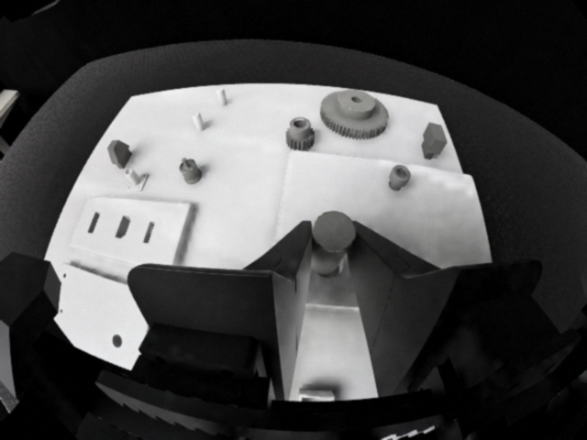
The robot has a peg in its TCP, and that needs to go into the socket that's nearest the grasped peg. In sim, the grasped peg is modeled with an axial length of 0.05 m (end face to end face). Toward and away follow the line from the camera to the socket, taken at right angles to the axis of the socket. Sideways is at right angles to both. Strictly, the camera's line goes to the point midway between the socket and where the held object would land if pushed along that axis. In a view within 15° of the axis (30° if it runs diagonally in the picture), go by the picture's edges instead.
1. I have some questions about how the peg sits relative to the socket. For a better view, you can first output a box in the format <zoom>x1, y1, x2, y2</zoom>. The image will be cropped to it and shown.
<zoom>270, 200, 370, 300</zoom>
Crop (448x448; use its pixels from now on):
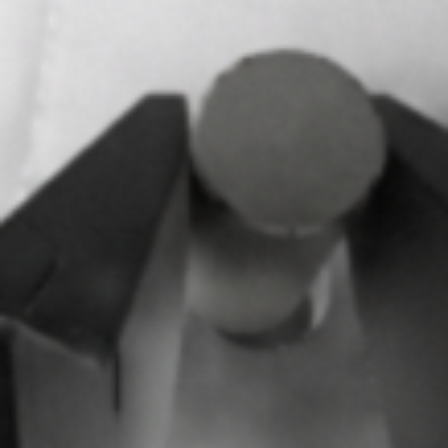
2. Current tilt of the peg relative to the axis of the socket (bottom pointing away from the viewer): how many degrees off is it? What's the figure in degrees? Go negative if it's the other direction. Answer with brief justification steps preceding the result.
If it were straight, the peg would be seen about 18° from end-on
It's seen about 13° from end-on
Its upper end leans 18 - 13 = 5° toward the viewer, so its bottom points away from the viewer
Answer: +5
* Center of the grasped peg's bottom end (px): [243, 270]
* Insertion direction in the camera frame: [0.02, 0.45, 0.89]
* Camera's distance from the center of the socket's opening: 13.8 cm
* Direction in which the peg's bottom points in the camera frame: [0.04, 0.37, 0.93]
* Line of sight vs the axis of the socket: 18 degrees
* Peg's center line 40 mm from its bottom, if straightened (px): [284, 140]
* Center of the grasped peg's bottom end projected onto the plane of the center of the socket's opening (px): [242, 273]
